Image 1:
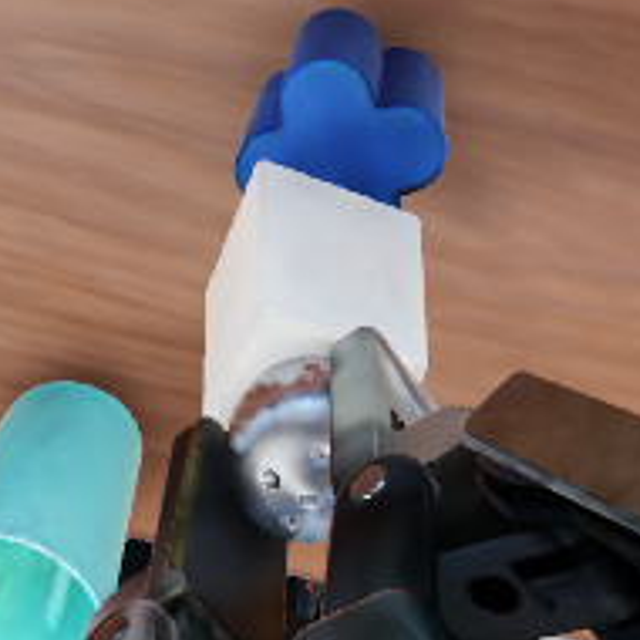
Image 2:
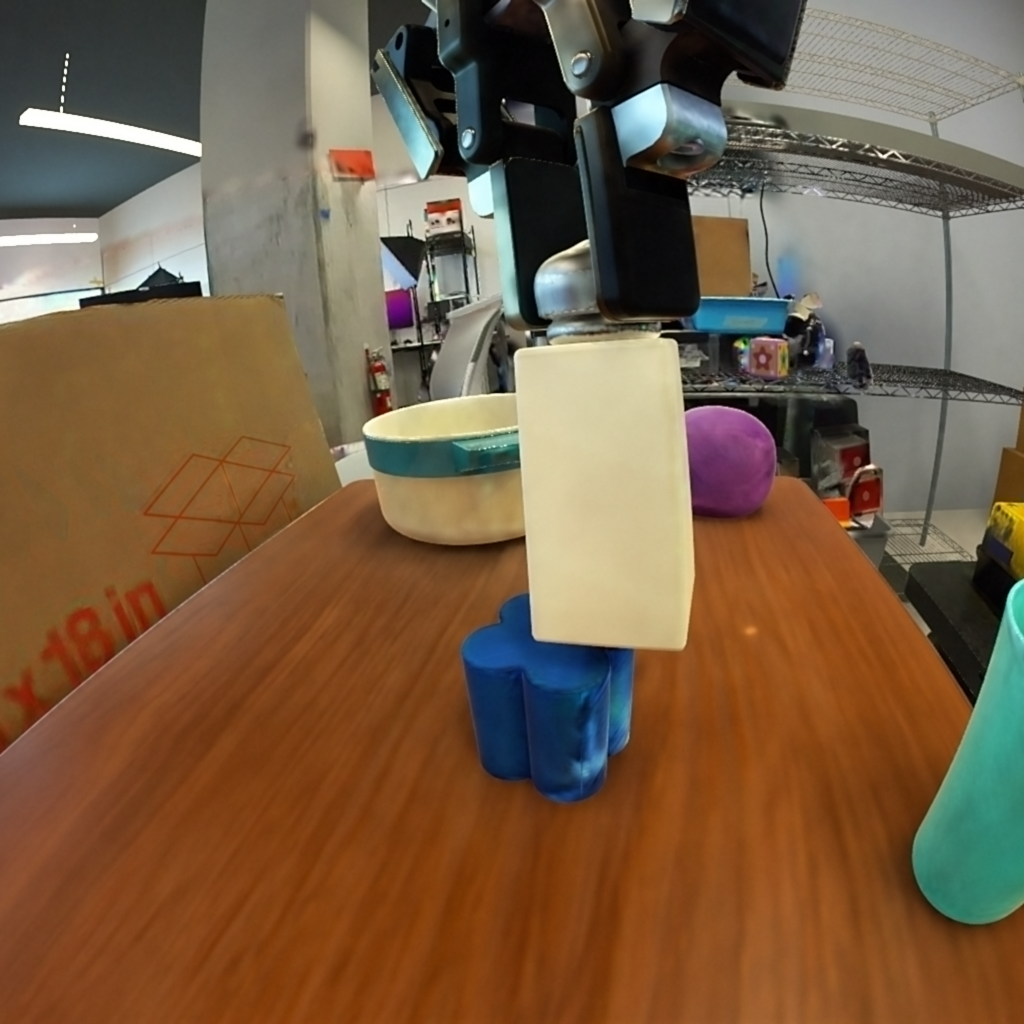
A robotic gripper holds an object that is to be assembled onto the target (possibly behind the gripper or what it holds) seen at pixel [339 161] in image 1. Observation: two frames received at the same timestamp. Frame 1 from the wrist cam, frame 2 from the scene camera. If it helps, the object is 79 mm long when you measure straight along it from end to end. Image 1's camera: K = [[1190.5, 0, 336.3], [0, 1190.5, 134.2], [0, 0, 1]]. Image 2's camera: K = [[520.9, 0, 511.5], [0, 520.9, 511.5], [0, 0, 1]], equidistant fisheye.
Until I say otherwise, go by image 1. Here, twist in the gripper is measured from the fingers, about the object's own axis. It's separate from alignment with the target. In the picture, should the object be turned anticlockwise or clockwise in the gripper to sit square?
clockwise

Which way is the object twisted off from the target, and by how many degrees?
Counterclockwise, 11°

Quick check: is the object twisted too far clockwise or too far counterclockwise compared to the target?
counterclockwise

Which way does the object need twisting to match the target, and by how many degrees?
Clockwise, 11°

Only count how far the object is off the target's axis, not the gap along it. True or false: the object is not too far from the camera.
False

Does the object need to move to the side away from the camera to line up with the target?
No

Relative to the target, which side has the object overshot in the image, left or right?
Left

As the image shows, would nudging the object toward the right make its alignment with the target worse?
No

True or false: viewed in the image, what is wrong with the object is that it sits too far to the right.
False

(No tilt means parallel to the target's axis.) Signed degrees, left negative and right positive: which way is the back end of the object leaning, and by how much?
+4°

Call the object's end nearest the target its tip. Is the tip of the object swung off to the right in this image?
No.

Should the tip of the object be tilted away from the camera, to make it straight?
No
